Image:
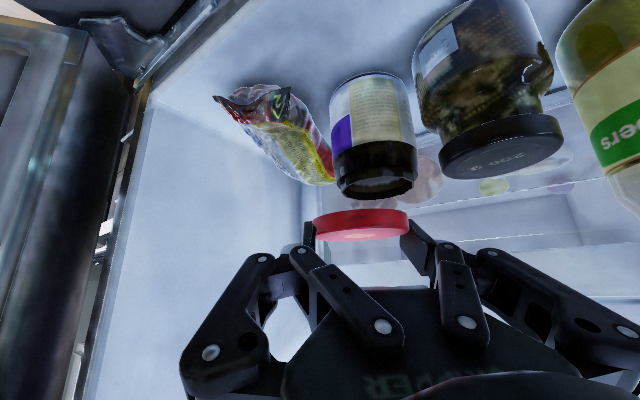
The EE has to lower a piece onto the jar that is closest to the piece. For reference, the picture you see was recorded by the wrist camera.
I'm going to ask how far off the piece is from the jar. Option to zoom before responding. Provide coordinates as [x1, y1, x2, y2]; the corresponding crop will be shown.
[240, 90, 490, 340]
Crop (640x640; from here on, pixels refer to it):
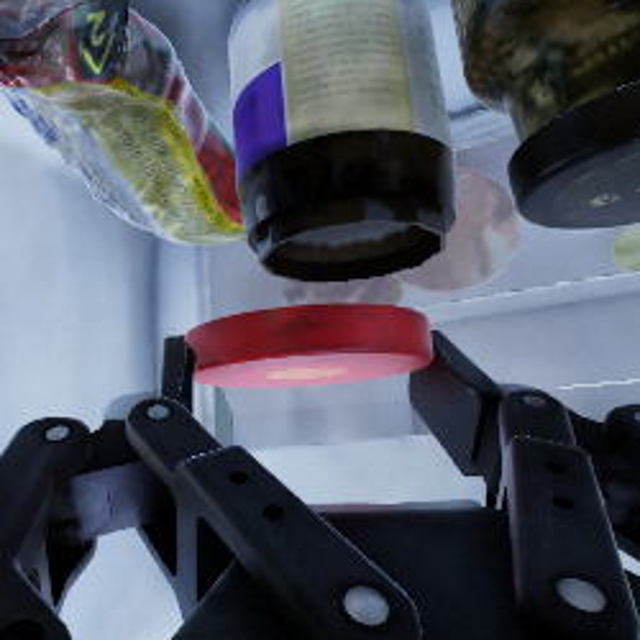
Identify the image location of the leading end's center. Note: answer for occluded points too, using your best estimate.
(302, 332)
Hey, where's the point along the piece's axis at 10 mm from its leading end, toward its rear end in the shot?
(305, 369)
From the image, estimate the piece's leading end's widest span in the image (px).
246 px
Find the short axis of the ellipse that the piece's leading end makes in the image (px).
48 px
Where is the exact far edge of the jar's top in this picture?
(350, 282)
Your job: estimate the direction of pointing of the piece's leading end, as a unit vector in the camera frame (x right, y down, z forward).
[-0.04, -0.96, 0.28]
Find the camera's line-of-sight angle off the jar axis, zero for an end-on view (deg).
71°
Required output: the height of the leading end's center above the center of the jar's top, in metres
0.0280 m
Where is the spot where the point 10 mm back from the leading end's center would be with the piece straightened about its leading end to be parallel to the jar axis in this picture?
(305, 369)
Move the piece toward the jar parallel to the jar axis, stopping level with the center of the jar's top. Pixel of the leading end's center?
(293, 234)
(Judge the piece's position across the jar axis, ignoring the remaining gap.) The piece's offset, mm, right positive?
-15.8 mm
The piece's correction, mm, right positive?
15.8 mm
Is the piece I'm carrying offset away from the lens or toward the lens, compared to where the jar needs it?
It's offset toward the lens.
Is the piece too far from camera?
No
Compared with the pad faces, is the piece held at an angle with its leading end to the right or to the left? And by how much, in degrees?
0°
